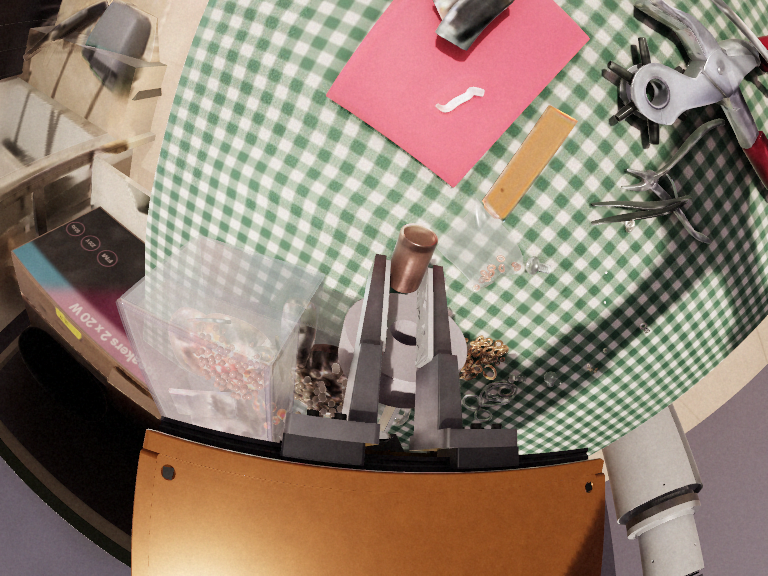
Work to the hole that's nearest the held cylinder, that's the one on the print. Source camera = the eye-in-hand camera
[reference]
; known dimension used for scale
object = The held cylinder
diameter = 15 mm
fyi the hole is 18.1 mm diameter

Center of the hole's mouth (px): [408, 332]
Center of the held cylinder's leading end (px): [402, 281]
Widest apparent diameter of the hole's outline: 37 px
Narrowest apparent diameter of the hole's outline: 24 px
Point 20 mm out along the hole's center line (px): [420, 301]
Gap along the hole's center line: 29.8 mm
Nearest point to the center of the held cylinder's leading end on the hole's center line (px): [426, 284]
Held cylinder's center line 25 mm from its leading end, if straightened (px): [419, 230]
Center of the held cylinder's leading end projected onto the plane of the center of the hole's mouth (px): [385, 331]

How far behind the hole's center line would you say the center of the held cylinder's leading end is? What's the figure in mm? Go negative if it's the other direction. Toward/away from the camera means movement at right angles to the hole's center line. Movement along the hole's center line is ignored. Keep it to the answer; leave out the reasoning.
-5.0

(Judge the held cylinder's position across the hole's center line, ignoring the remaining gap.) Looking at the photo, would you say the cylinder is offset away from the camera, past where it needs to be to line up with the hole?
No

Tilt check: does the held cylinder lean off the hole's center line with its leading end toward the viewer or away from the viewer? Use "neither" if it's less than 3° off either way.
Away

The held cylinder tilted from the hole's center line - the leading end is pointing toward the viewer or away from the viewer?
Away

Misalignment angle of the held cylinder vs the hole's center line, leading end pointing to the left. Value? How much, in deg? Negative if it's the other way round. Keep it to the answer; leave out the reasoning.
2

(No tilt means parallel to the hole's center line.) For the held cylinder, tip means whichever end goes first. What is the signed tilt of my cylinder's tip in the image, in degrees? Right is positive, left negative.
-2°
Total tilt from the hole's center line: 9°
